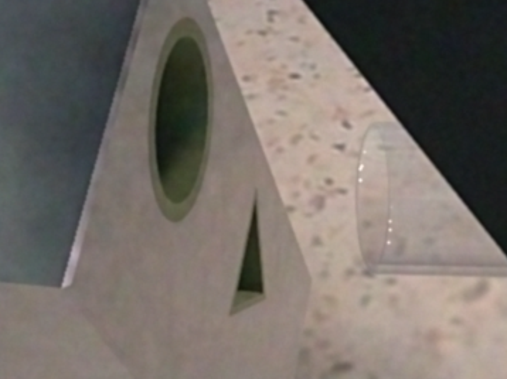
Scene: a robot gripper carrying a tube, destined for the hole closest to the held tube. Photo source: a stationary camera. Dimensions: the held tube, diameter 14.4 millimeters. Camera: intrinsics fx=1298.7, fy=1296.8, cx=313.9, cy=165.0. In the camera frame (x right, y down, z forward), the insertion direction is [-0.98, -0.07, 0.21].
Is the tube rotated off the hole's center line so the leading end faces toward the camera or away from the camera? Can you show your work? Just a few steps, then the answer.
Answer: Leading end at (373, 197)
10 mm back along its center line: (478, 198)
If it were straight, that would be at (478, 206)
The difference has a component of 0.6 px toward the camera
At about 0.95 px/mm, that's 0.6 / 0.95 = 0.6 mm
Its back end leans asin(0.6 / 10) = 3° that way, so its leading end points away from the camera
Final answer: away

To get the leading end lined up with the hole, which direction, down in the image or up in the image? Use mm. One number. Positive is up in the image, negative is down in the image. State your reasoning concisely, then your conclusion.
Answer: Leading end at (373, 197), hole at (183, 120)
Gap along the axis ≈ 21.6 mm
Pushed straight in, it lands at (156, 180)
Its miss has a component of 62.5 px down in the image
Scale that way ≈ 9.92 px/mm
Offset = 62.5 / 9.92 = 6.3 mm
Final answer: 6.3

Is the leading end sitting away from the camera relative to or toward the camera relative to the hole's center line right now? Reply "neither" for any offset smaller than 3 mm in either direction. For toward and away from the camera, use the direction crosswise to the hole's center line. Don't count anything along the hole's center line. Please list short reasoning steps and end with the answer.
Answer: Leading end at (373, 197), hole at (183, 120)
Gap along the axis ≈ 21.6 mm
Pushed straight in, it lands at (156, 180)
Its miss has a component of 22.3 px toward the camera
Scale that way ≈ 3.17 px/mm
Offset = 22.3 / 3.17 = 7.0 mm
Final answer: toward

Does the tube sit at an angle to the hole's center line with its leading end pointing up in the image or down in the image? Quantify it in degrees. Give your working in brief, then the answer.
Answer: Leading end at (373, 197)
10 mm back along its center line: (478, 198)
If it were straight, that would be at (478, 206)
The difference has a component of 7.5 px up in the image
At about 10.77 px/mm, that's 7.5 / 10.77 = 0.7 mm
Its back end leans asin(0.7 / 10) = 4° that way, so its leading end points down in the image
Final answer: down, 4°

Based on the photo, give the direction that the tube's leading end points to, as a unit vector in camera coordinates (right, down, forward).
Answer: [-0.96, 0.00, 0.27]

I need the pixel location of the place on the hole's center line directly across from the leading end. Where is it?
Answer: (389, 134)
